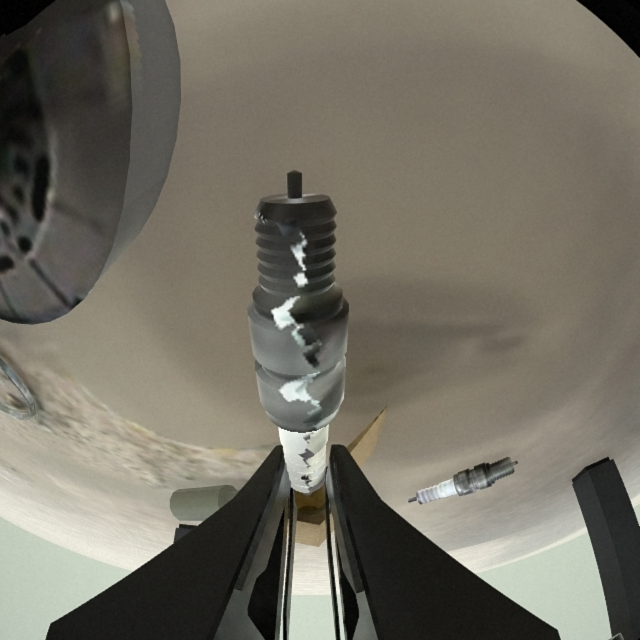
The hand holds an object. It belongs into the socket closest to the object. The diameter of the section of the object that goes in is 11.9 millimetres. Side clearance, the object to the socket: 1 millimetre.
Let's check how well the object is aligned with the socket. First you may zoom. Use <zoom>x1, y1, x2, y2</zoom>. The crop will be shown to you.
<zoom>230, 420, 390, 580</zoom>
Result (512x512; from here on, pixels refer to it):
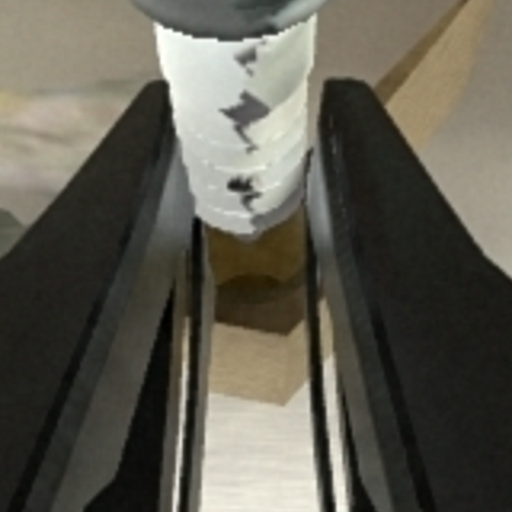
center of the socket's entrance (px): [248, 233]
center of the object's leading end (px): [247, 228]
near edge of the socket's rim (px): [252, 292]
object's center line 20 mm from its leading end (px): [240, 113]
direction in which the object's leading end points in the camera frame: [0.00, 0.86, 0.51]
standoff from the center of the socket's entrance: 15 mm
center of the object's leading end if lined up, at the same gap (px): [246, 185]
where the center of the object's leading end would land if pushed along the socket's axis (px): [249, 272]

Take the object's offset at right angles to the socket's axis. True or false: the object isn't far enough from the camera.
True

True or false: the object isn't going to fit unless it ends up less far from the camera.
False

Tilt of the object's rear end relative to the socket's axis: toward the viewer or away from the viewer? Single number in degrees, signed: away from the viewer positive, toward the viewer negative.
10

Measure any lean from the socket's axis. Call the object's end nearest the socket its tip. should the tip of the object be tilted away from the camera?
yes
